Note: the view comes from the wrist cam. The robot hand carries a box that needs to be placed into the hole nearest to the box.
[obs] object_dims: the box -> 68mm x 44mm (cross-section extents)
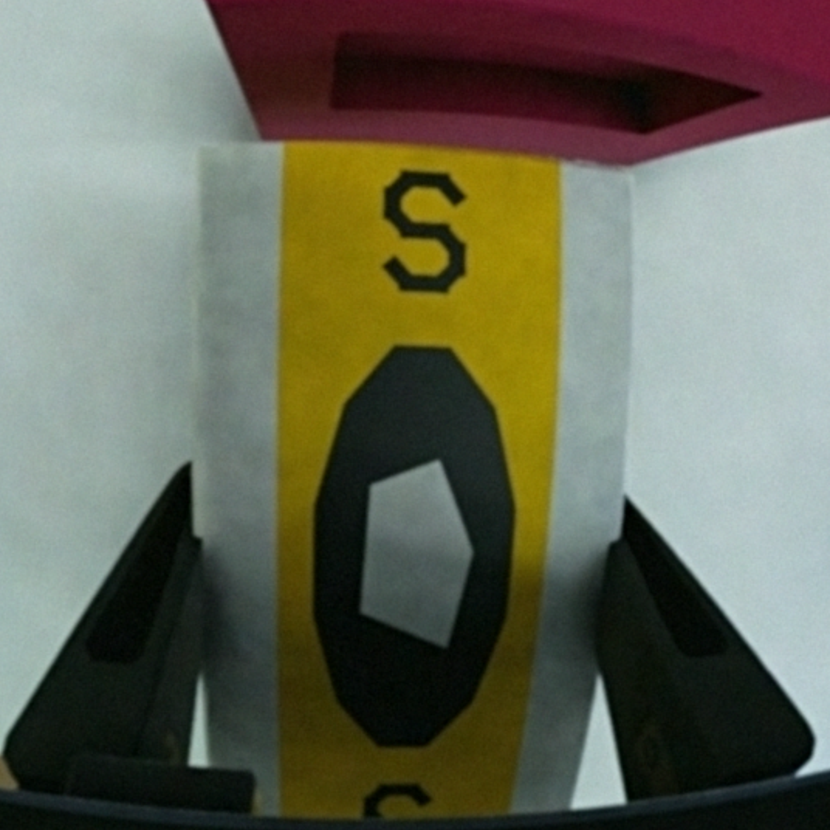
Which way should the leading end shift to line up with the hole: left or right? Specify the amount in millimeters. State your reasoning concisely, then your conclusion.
Leading end at (409, 182), hole at (530, 88)
Gap along the axis ≈ 19.2 mm
Pushed straight in, it lands at (407, 84)
Its miss has a component of 122.8 px left
Scale that way ≈ 5.51 px/mm
Offset = 122.8 / 5.51 = 22.3 mm
So: Right, 22.3 mm
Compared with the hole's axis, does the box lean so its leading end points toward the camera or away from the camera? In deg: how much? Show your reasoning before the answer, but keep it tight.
If it were straight, the box would be seen about 82° from end-on
It's seen about 73° from end-on
Its tail end leans 82 - 73 = 9° toward the camera, so its leading end points away from the camera
So: Away, 9 degrees
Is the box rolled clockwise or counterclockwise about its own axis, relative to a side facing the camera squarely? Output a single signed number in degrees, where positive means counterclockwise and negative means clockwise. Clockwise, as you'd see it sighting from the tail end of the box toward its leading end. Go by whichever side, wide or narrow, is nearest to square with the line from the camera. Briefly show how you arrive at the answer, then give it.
Across its leading end, its midline runs from (221, 181) to (587, 200)
Square to the camera, that would run from (225, 186) to (593, 195)
So it's rolled about 6° clockwise
So: -6
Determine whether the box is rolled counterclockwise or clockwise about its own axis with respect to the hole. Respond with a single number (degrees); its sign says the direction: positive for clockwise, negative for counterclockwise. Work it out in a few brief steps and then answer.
Across its leading end, its midline runs from (221, 181) to (587, 200)
Matched to the hole, that would run from (220, 179) to (585, 201)
So it's rolled about 2° counterclockwise
So: -2
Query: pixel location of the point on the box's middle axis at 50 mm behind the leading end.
(403, 454)
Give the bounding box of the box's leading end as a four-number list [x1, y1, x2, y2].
[197, 142, 636, 223]
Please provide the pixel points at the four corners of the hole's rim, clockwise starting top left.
(336, 31), (767, 94), (644, 135), (329, 110)
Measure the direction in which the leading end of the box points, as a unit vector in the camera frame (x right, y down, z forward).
[0.02, -0.98, -0.21]
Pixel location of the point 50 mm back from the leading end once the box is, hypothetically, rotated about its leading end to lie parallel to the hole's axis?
(409, 447)
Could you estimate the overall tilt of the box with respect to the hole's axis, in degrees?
8 degrees
